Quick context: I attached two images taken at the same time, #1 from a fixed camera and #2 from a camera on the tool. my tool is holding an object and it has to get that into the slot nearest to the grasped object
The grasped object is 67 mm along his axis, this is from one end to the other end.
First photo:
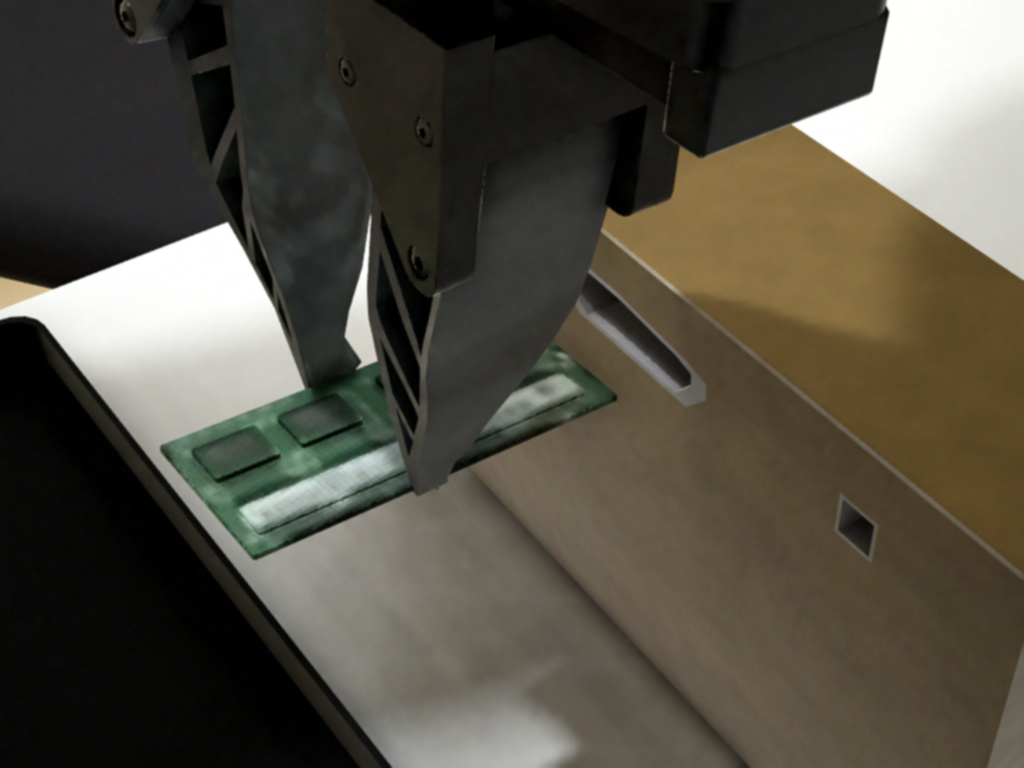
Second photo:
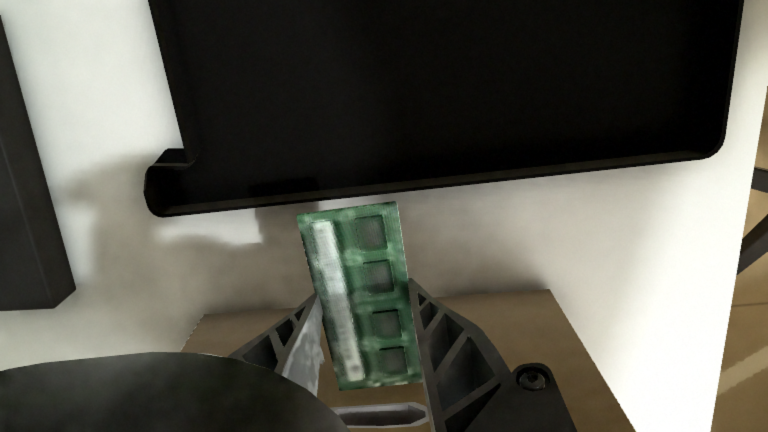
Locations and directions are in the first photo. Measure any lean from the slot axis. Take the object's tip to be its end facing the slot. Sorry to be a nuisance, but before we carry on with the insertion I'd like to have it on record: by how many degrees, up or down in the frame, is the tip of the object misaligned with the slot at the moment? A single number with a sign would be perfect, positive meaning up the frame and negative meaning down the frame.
-2°

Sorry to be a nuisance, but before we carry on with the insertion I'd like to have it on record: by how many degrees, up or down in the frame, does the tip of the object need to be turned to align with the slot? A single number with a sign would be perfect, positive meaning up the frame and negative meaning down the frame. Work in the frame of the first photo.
+2°

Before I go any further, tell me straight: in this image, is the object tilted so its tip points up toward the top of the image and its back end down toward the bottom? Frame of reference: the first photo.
No

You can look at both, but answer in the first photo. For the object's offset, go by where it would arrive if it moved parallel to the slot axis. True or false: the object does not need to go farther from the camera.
True

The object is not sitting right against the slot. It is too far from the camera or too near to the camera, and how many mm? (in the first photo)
Too far from the camera, by 4 mm.

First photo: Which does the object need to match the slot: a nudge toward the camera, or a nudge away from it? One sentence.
It needs a nudge toward the camera.

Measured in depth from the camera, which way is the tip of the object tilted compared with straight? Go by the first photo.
Away from the camera

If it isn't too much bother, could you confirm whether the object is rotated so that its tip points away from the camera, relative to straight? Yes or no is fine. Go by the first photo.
Yes

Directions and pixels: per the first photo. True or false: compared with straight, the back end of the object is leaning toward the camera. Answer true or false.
true
